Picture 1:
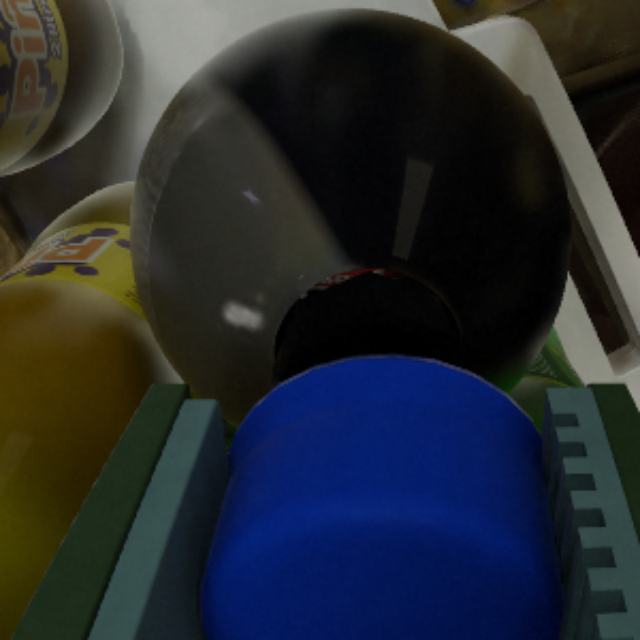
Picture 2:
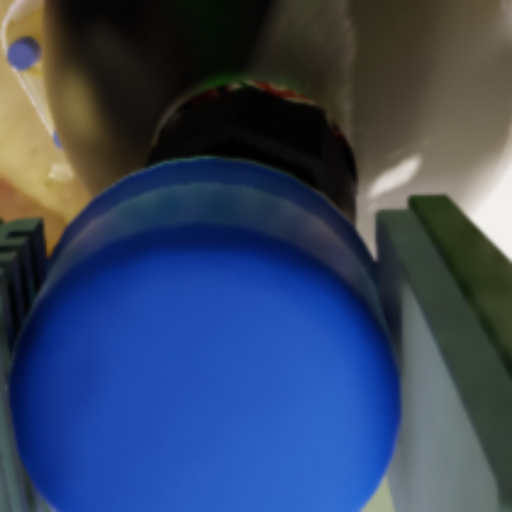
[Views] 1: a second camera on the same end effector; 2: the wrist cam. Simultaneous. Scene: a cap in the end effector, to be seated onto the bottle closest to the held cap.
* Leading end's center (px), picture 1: (388, 497)
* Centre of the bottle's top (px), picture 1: (376, 410)
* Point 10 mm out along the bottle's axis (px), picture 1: (382, 451)
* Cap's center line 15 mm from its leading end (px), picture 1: (382, 614)
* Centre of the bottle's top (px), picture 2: (236, 238)
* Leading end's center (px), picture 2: (211, 330)
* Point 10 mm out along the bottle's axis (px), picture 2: (223, 282)
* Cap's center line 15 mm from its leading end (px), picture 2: (204, 405)
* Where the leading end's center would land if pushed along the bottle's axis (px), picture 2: (236, 238)
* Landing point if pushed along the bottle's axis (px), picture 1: (376, 410)

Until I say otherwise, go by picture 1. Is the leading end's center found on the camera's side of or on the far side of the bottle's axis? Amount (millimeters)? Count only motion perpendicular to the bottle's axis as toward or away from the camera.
0.0 mm

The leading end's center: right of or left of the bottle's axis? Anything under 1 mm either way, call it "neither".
neither

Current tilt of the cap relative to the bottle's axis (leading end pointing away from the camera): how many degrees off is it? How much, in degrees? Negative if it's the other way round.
-8

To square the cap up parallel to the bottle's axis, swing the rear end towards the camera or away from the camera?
Towards

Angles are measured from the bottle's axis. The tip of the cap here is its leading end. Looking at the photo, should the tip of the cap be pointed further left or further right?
It should be pointed further left.
